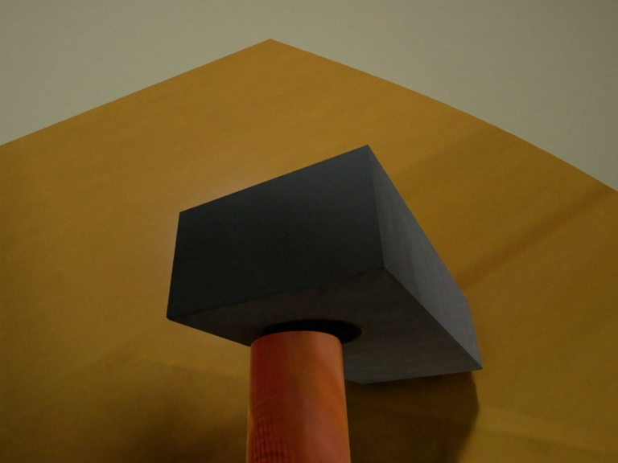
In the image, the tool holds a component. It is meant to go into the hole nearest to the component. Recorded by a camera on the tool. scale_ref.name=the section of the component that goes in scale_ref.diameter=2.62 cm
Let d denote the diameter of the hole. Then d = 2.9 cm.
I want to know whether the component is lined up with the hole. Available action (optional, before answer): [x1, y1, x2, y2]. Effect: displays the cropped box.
[130, 193, 400, 463]
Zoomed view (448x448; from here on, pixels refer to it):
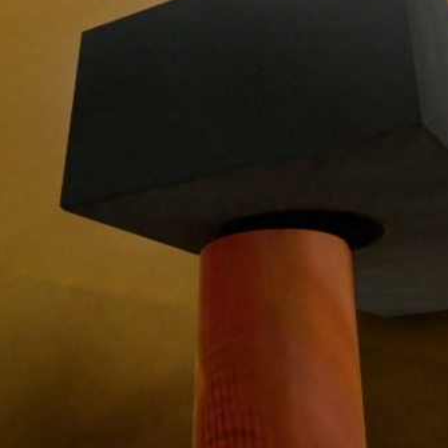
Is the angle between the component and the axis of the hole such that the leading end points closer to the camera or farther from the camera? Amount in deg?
farther, 3°
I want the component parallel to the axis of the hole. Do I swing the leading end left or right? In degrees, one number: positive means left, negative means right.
-1
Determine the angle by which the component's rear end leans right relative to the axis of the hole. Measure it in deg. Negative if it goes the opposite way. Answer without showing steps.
1
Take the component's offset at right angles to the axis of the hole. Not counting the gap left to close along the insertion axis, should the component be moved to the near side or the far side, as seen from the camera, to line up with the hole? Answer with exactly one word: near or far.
near
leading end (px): [274, 252]
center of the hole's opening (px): [300, 236]
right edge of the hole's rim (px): [385, 233]
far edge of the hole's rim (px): [299, 256]
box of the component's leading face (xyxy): [199, 228, 350, 272]
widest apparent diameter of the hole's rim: 170 px
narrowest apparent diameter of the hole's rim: 45 px
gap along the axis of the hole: 0.0019 m
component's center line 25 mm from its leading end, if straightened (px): [278, 413]
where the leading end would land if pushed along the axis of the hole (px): [274, 241]
